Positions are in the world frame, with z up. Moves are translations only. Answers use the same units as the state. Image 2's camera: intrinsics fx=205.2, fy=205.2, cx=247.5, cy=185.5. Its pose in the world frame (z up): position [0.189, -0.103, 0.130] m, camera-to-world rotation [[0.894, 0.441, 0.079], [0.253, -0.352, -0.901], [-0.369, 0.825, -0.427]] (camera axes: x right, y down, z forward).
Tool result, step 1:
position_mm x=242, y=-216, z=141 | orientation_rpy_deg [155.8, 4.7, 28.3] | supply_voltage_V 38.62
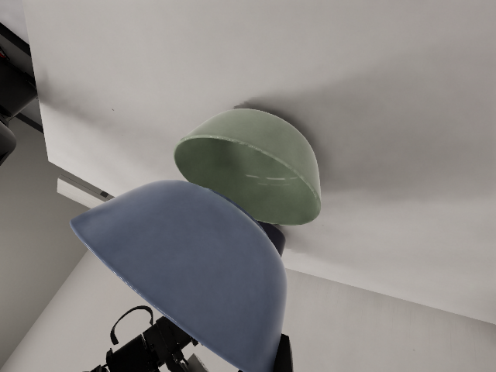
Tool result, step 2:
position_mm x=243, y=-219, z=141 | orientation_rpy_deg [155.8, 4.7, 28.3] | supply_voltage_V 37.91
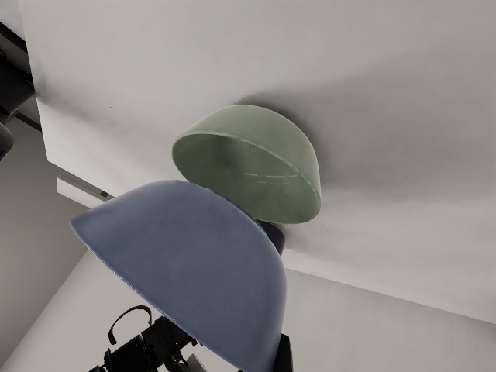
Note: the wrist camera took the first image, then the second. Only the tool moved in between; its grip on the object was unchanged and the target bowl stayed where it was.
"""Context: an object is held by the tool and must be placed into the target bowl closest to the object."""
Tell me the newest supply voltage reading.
37.91 V
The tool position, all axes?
x=243, y=-219, z=141
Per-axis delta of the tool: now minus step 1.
x=1, y=-3, z=0
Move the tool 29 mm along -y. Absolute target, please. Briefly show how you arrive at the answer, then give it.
Now at x=243, y=-219, z=141
Move by x=0, y=-29, z=0
x: 243 + 0 = 243
y: -219 - 29 = -248
z: 141 + 0 = 141
Final answer: x=243, y=-248, z=141
